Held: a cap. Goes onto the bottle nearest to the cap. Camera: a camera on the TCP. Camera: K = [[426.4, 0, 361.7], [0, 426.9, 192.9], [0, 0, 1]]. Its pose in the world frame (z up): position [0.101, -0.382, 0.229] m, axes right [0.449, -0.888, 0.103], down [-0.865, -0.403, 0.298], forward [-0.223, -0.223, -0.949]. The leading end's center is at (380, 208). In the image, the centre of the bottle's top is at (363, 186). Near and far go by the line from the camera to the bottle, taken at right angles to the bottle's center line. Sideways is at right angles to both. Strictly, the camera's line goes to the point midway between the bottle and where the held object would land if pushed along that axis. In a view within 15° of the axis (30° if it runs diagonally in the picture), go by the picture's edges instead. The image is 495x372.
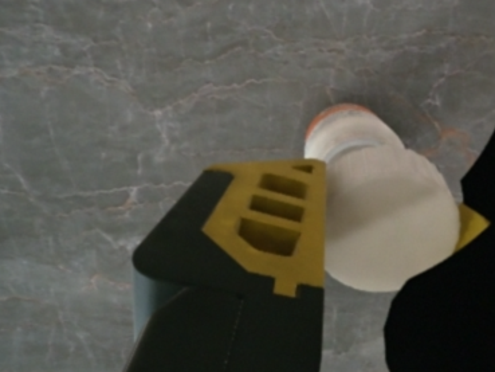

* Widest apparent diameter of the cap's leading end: 137 px
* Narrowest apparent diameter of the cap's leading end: 115 px
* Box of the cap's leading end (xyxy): [311, 145, 448, 262]
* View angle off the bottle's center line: 18°
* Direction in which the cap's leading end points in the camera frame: [-0.08, -0.50, 0.86]
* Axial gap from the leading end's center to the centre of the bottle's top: 27.1 mm
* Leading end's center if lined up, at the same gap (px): (372, 212)
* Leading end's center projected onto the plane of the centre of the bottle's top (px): (369, 183)

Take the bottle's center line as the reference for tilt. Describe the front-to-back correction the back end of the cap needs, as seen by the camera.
Leaning toward the camera

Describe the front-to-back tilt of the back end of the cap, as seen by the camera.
Leaning away from the camera

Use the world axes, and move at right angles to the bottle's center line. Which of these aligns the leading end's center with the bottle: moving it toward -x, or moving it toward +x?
-x

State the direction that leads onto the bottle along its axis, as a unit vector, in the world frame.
[0.00, 0.00, -1.00]

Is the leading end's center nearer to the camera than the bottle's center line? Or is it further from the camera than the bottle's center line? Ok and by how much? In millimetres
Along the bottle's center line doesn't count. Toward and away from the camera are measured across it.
Nearer, 0.1 mm

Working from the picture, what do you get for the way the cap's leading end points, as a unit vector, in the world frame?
[0.20, 0.08, -0.98]

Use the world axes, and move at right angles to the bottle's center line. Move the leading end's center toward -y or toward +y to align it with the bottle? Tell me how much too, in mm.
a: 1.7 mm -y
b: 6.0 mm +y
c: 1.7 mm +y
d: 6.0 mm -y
c

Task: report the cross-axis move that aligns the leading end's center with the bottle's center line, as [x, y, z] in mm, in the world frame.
[-2.1, 1.7, 0.0]
